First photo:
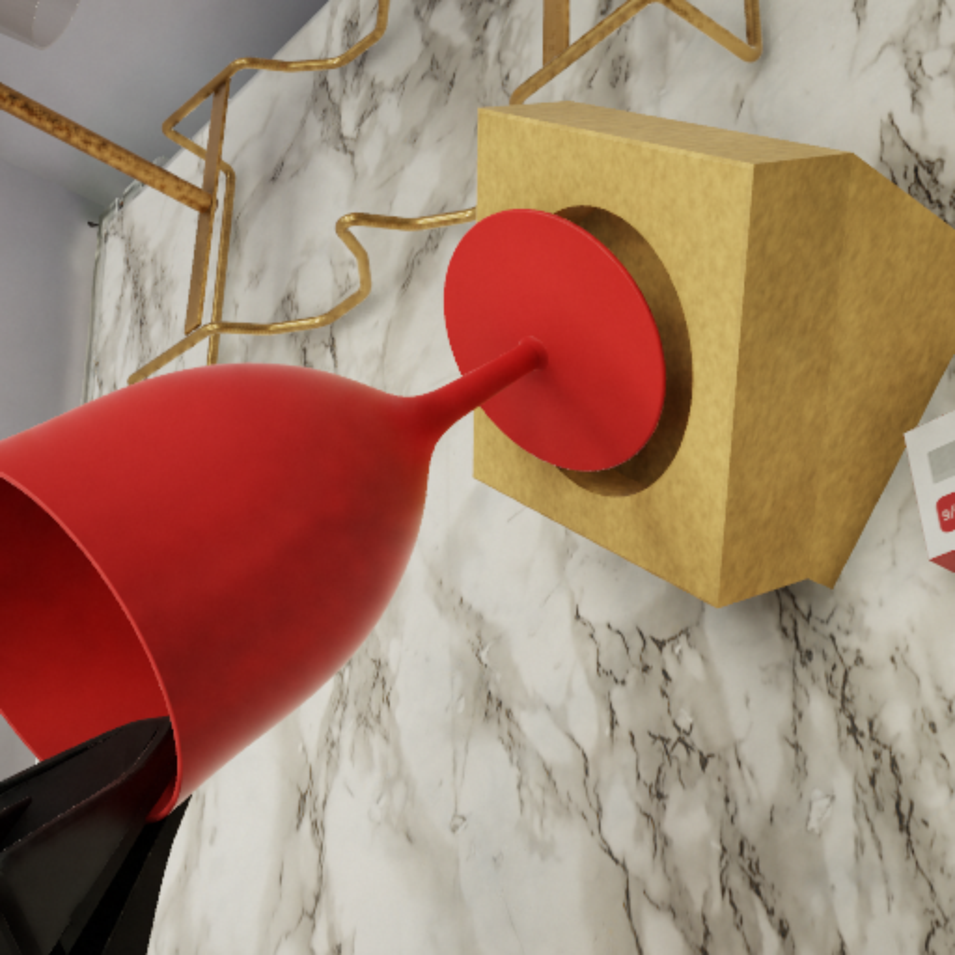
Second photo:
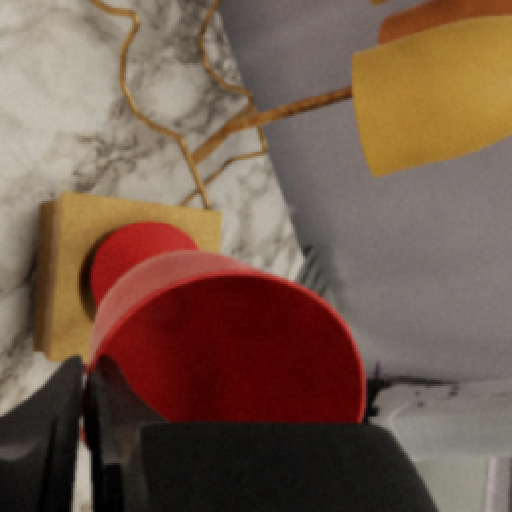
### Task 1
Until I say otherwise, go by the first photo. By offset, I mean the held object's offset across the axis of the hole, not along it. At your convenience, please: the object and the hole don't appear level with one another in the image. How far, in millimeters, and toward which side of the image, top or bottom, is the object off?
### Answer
Toward the top, 5.1 mm

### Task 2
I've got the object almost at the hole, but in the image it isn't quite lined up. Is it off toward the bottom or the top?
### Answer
top

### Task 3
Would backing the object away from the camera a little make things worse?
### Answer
Yes

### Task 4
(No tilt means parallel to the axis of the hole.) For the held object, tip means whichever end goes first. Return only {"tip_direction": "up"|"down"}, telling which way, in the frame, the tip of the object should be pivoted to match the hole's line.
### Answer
{"tip_direction": "down"}

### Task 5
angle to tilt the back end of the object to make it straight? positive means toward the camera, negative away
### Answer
-9°

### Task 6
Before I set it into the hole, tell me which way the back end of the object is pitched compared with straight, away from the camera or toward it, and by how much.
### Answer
Toward the camera by 9°

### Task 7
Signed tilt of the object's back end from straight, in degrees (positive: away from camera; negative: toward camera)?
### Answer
-9°
